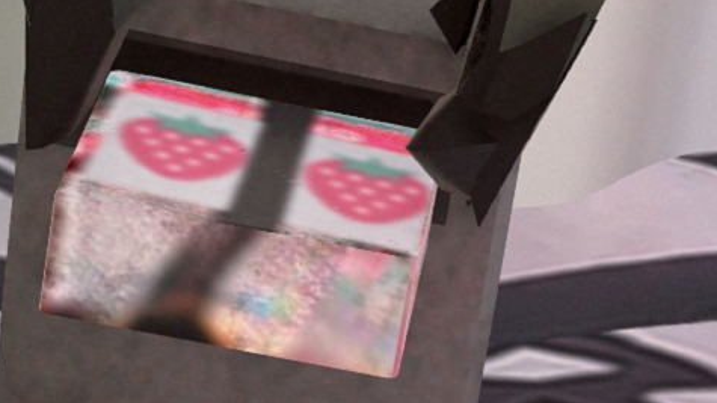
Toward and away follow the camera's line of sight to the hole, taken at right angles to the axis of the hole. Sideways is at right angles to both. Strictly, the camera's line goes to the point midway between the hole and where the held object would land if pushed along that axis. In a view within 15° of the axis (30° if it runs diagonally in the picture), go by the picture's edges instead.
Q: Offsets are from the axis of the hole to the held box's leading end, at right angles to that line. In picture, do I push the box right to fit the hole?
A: No

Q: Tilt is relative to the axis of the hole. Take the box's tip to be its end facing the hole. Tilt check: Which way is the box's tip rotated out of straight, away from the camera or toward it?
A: The tip is rotated 8° away from the camera.

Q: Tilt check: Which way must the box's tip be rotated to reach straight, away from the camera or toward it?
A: The tip must be rotated 8° toward the camera.
